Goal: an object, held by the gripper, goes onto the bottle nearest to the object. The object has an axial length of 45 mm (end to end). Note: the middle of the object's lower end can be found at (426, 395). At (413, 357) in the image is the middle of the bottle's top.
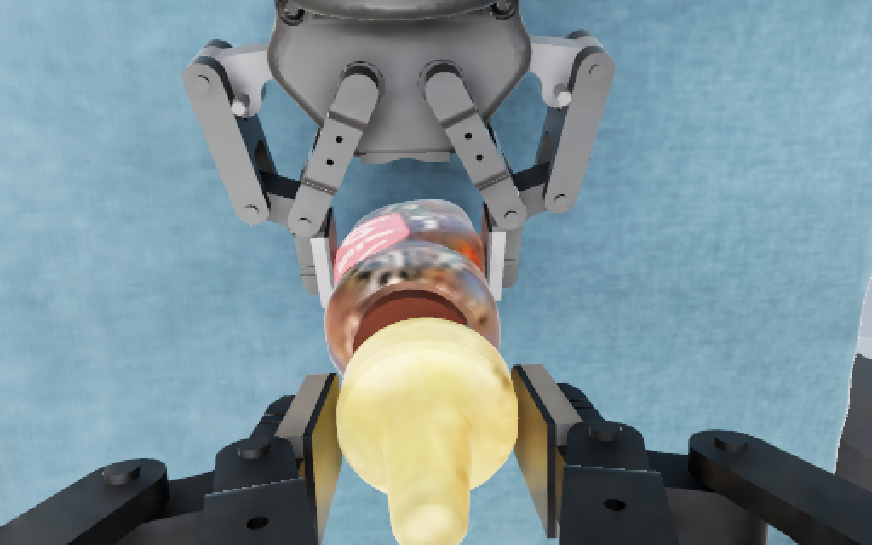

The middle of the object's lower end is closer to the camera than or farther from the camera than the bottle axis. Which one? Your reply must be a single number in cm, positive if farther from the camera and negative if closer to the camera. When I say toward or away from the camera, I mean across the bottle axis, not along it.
-0.30
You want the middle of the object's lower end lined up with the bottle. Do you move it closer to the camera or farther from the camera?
farther
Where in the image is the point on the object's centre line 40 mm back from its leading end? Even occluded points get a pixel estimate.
(430, 502)
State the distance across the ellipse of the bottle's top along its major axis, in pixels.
124 px
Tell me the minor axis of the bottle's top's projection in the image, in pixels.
113 px
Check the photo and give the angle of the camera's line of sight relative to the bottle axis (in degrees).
23.7 degrees
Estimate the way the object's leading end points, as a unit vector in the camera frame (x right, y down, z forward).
[-0.03, -0.29, 0.96]
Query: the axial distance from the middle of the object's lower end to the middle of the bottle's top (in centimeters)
3.07 cm
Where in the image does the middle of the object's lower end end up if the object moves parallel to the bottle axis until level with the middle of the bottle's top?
(423, 346)
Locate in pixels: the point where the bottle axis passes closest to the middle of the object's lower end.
(415, 407)
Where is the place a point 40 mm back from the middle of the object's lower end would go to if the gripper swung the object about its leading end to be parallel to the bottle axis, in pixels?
(434, 497)
